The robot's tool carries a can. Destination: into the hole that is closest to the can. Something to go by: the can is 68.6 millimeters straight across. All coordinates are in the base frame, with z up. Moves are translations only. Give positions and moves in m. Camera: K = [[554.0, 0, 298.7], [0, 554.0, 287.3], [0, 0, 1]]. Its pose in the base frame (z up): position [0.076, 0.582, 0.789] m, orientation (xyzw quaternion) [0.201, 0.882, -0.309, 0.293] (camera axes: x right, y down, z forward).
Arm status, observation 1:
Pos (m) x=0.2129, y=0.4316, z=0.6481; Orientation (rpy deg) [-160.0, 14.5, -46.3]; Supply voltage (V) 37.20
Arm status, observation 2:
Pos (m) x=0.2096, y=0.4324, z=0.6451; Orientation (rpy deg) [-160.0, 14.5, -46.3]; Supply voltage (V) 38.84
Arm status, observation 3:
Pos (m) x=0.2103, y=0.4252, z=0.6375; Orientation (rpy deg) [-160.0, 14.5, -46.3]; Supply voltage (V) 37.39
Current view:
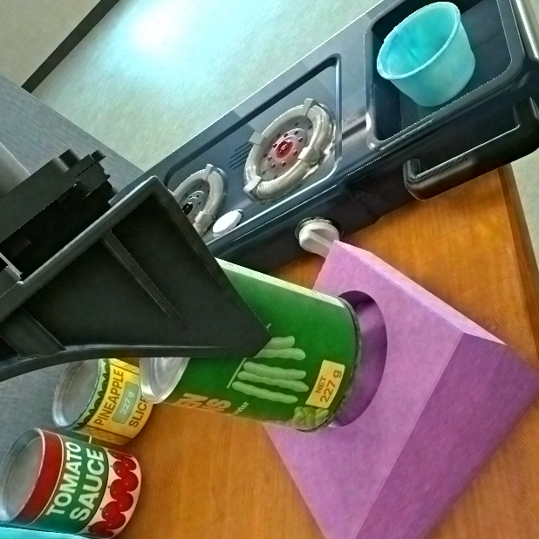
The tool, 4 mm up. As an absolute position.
x=0.2103, y=0.4252, z=0.6415
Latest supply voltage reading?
37.39 V
